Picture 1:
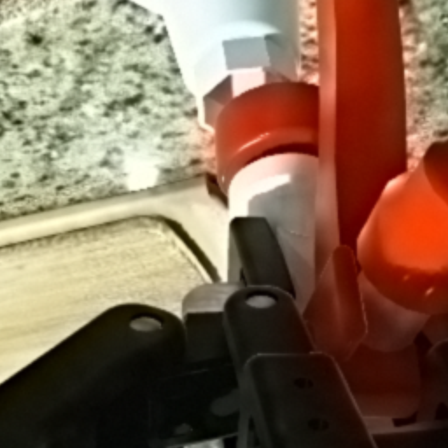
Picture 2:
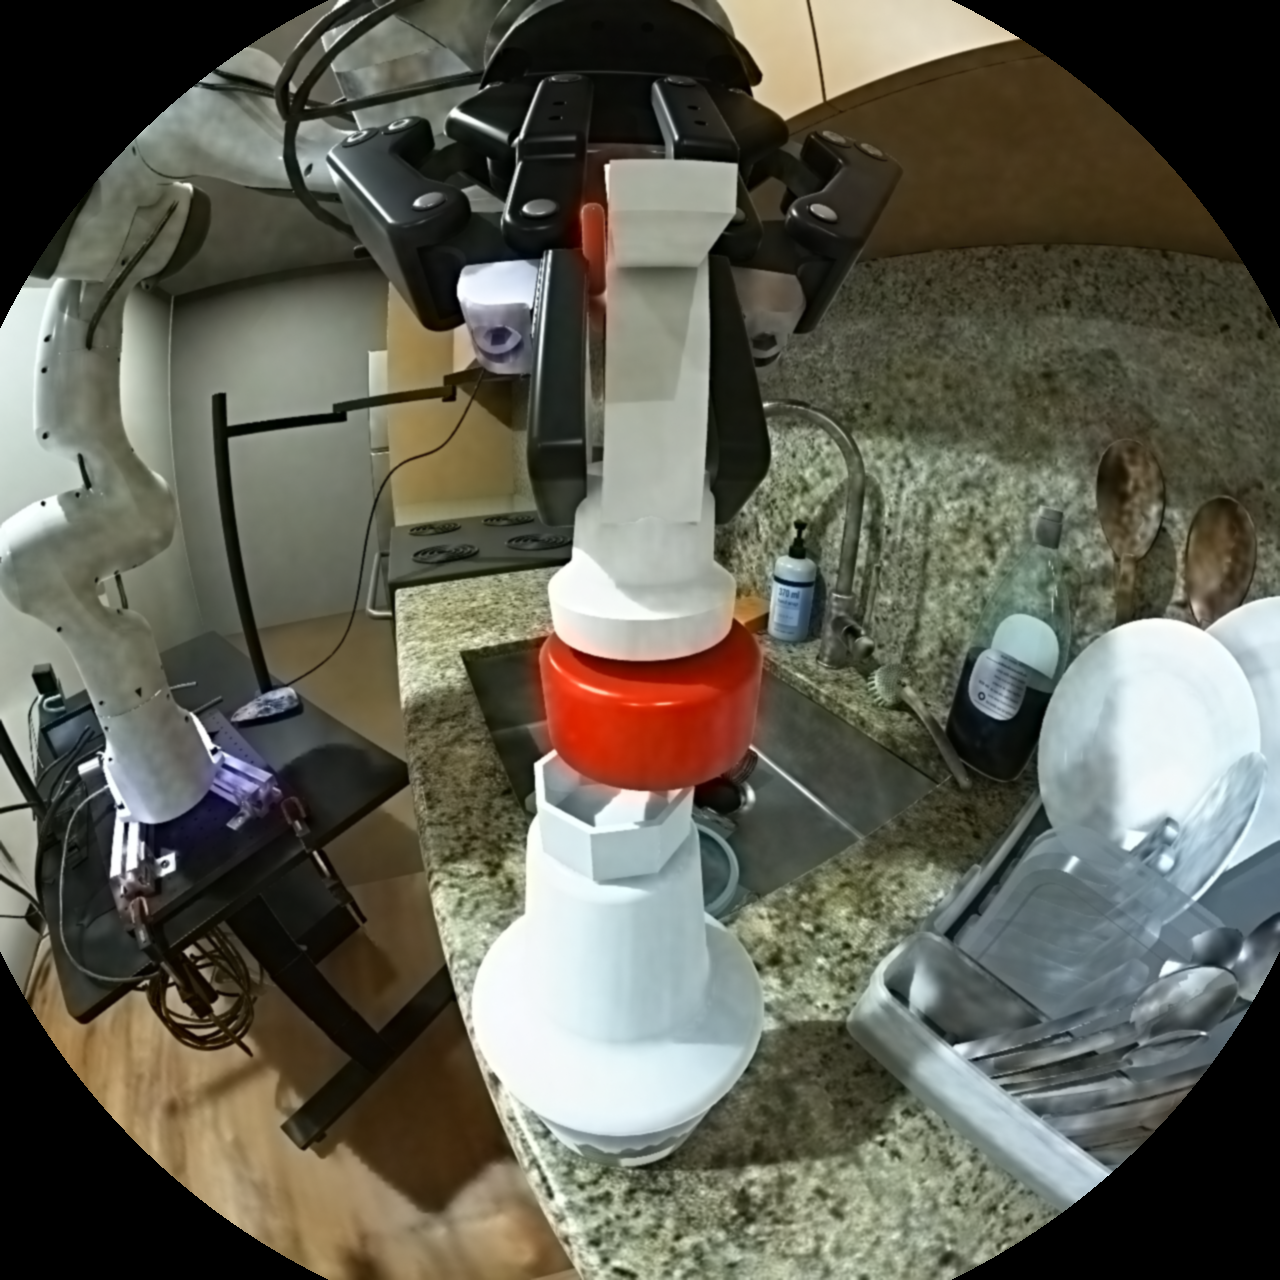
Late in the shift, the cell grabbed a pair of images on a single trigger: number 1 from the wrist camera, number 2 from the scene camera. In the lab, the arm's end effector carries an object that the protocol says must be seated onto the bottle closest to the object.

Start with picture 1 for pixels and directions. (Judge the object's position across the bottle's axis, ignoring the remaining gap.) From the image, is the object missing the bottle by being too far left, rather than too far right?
No
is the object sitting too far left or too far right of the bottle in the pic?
too far right
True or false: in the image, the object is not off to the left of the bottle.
True
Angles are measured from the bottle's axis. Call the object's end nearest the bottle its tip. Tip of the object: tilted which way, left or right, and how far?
3° to the right
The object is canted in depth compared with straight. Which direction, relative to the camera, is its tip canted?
Toward the camera
